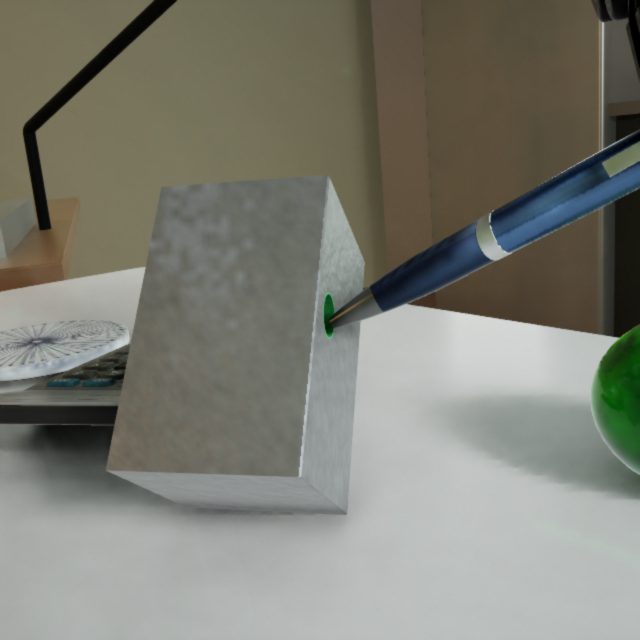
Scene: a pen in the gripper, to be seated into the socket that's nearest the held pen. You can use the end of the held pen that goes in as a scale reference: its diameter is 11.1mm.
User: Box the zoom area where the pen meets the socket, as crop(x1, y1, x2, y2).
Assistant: crop(260, 250, 440, 430)
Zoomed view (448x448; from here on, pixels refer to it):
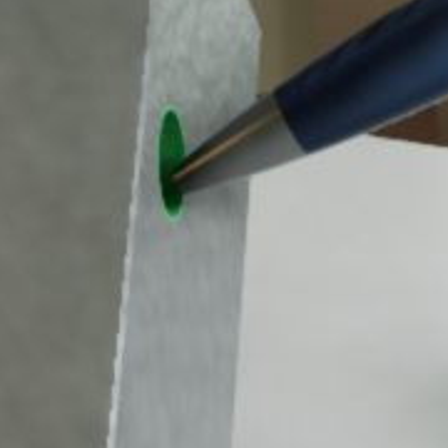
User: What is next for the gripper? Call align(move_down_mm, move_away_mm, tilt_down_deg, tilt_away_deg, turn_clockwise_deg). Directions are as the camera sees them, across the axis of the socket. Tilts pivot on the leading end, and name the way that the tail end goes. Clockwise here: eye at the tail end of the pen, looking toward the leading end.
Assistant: align(-2.1, 0.9, 26, 0, 0)
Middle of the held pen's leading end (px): (178, 182)
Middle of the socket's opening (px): (172, 163)
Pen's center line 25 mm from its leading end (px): (377, 76)
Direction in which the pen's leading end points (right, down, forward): [-0.86, 0.46, 0.23]
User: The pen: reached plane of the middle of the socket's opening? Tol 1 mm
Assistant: Yes
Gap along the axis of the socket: 0.9 mm
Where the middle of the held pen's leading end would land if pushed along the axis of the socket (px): (170, 182)
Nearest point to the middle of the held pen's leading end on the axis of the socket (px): (180, 163)
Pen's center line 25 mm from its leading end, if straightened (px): (403, 177)
